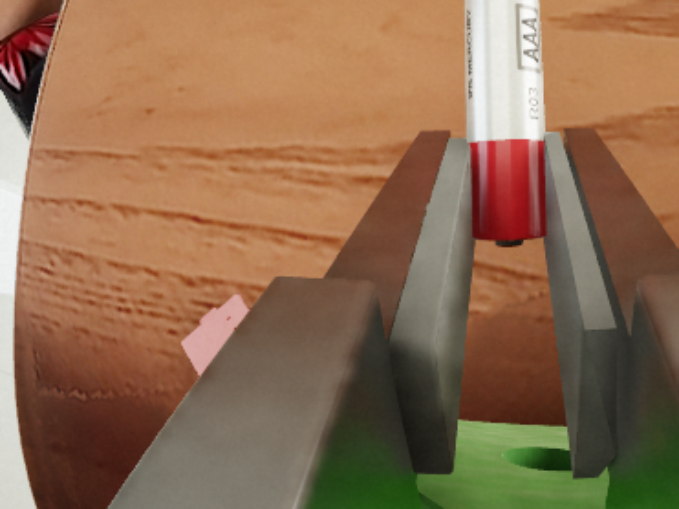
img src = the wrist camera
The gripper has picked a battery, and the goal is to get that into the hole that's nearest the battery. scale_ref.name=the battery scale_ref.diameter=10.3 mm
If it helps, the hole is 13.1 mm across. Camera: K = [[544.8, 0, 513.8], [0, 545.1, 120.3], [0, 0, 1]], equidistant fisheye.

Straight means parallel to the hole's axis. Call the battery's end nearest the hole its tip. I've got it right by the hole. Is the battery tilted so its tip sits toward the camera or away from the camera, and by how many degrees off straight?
Tip away from the camera, 13°
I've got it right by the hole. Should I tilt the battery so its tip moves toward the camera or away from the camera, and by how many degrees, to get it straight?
Tip toward the camera, 13°
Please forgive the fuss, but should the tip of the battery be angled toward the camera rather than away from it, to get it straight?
Yes
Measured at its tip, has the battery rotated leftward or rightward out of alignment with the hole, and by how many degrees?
Rightward, 6°
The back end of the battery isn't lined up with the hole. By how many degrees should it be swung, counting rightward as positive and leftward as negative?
+6°
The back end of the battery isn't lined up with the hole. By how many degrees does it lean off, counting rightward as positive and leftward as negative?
-6°
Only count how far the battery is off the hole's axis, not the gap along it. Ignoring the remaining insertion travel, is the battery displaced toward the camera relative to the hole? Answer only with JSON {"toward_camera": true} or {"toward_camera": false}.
{"toward_camera": true}
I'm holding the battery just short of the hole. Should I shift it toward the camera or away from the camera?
I should shift it away from the camera.
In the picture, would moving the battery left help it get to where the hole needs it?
No
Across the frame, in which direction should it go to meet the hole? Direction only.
right
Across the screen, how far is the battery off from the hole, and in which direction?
7.9 mm to the left
